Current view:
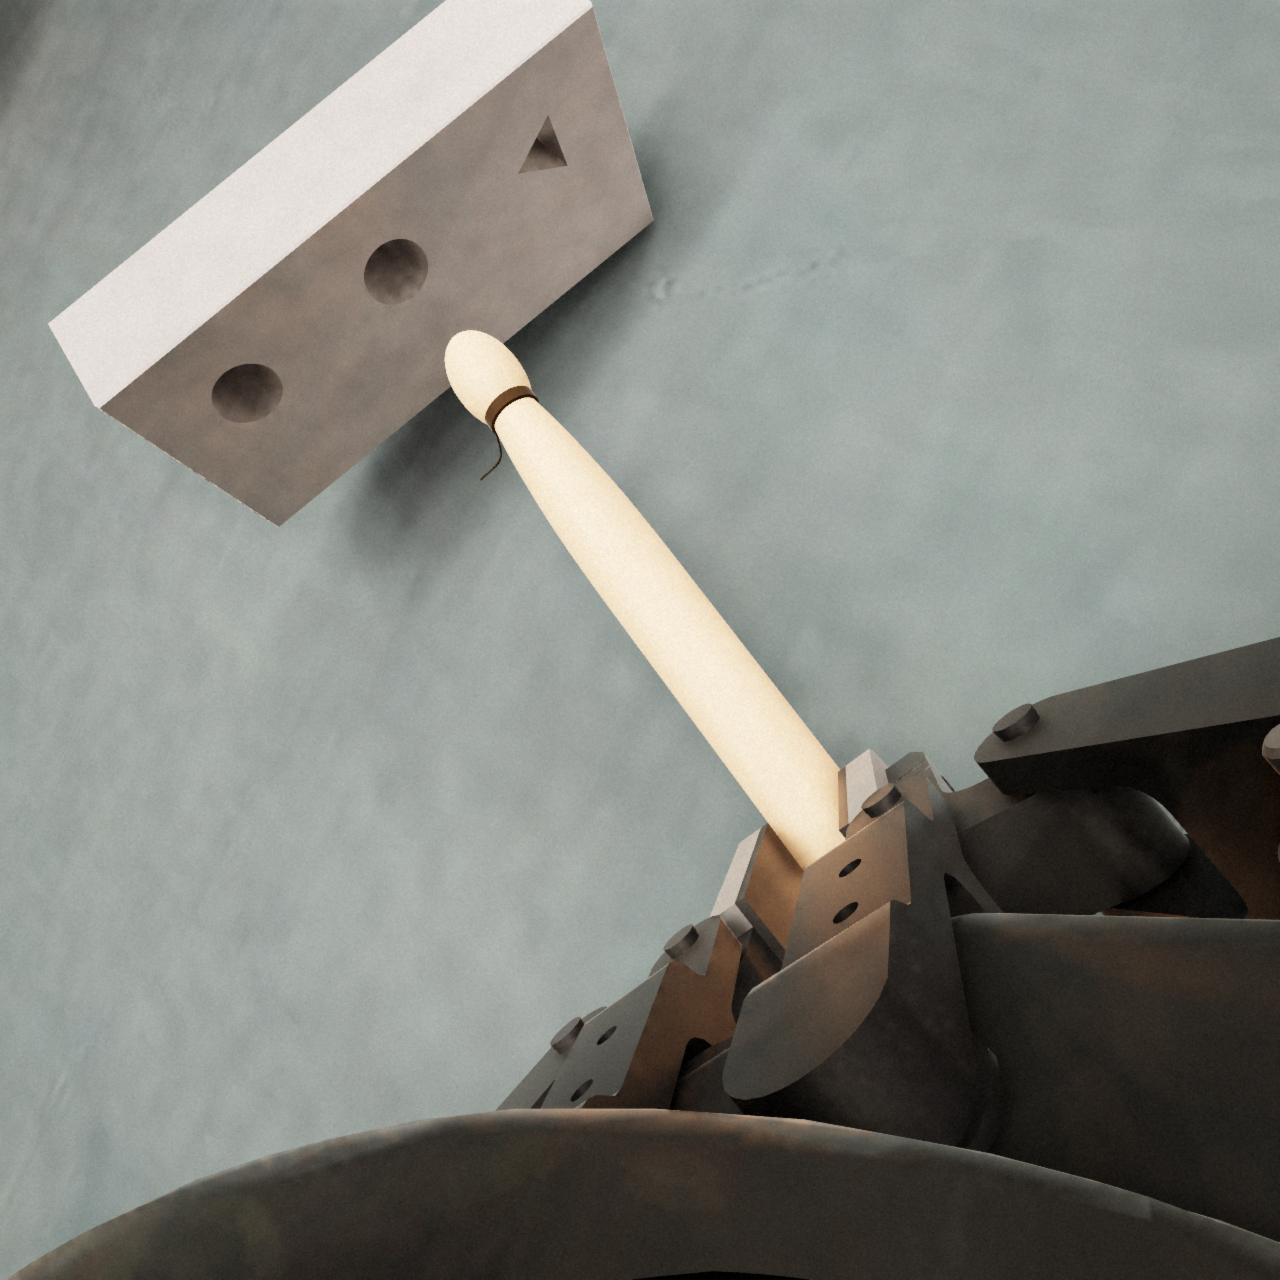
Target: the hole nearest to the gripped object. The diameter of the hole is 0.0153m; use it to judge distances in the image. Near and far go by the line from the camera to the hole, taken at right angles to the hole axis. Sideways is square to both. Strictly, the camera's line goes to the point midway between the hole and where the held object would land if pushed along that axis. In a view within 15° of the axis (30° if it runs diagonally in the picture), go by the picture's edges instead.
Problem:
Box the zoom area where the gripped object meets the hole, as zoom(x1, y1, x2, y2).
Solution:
zoom(220, 140, 650, 570)
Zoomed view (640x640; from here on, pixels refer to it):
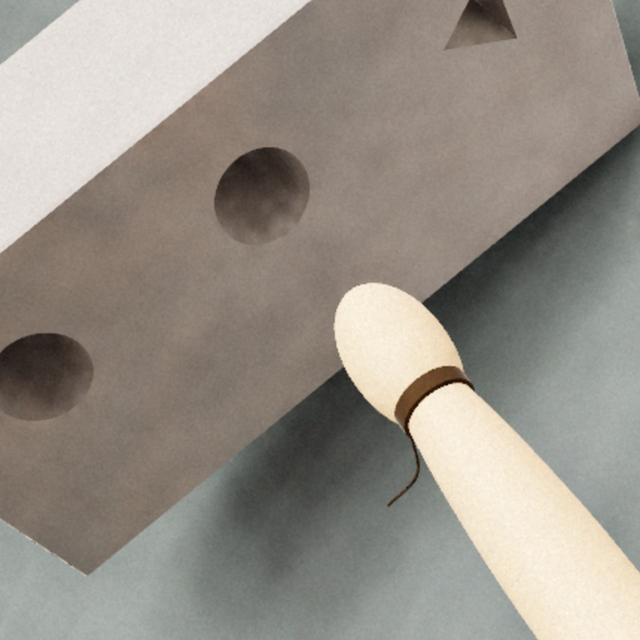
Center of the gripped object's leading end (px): x=353, y=296
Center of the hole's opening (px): x=263, y=197
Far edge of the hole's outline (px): x=291, y=229
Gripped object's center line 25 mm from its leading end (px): x=453, y=427
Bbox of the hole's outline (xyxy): [214, 147, 309, 245]
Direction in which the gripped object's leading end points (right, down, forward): [-0.58, -0.78, 0.22]
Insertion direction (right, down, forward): [-0.59, -0.71, 0.38]
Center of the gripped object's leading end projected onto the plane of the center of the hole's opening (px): x=257, y=187
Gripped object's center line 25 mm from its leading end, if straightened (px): x=451, y=407
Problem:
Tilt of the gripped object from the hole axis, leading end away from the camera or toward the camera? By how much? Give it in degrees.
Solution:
9 degrees toward
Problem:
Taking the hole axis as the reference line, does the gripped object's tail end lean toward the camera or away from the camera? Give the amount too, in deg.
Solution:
9 degrees away
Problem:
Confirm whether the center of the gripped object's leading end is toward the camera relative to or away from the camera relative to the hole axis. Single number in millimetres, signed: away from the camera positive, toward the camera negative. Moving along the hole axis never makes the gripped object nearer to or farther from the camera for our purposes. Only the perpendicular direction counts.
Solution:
-2.0
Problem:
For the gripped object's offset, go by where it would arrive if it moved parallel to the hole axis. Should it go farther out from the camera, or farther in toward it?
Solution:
Farther out from the camera, 2.0 mm.
